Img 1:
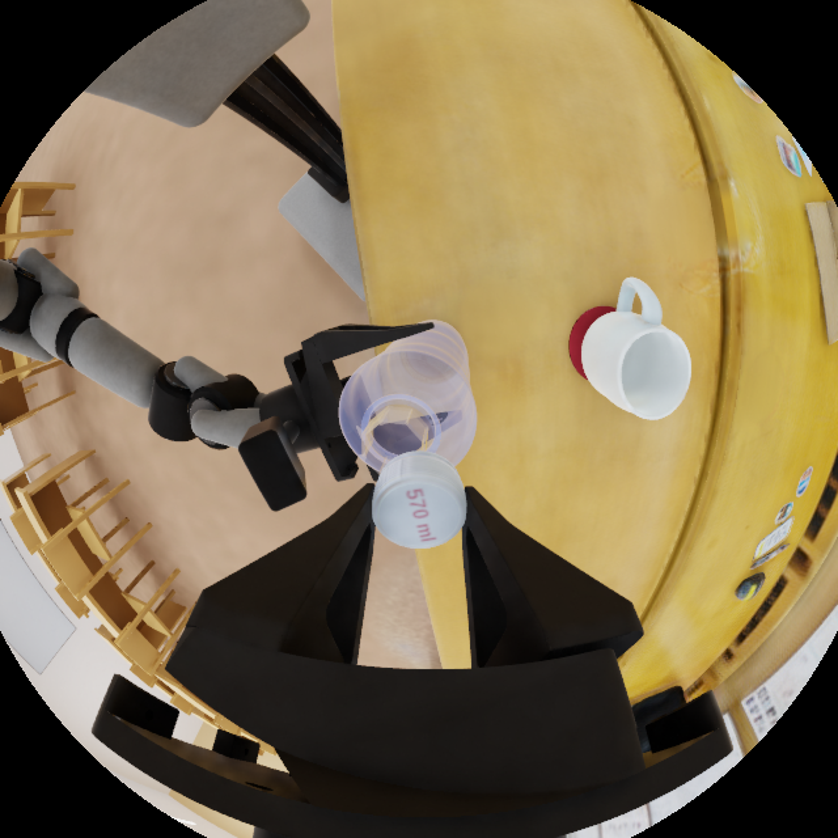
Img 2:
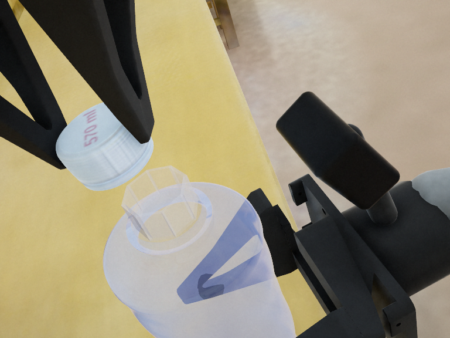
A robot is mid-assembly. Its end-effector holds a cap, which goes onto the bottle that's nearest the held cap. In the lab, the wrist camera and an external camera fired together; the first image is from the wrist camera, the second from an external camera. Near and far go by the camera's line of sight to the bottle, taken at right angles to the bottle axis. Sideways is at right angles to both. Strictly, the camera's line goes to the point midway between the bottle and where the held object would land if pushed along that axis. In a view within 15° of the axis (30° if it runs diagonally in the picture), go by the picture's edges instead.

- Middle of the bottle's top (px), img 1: [392, 449]
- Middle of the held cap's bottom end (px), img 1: [419, 486]
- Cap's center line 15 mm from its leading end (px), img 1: [419, 510]
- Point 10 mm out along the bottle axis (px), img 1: [387, 461]
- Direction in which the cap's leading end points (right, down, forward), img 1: [0.01, -0.37, 0.93]
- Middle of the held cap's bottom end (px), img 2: [118, 160]
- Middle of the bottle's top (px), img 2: [153, 190]
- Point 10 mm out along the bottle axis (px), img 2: [144, 172]
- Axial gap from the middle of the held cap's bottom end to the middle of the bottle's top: 10 mm
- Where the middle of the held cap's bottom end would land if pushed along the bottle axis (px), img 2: [128, 178]
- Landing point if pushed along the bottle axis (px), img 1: [422, 473]
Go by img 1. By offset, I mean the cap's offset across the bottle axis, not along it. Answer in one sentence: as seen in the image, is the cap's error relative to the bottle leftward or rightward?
Its error is rightward.
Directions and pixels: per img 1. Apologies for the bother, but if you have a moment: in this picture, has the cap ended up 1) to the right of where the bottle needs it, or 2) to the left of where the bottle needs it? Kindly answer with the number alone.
1
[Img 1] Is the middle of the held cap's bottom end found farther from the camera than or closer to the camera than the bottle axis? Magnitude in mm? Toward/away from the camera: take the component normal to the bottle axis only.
Farther, 7 mm
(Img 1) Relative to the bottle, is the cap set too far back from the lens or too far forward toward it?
Too far back from the lens, 7 mm.
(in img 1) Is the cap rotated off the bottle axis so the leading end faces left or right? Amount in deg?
Left, 6°
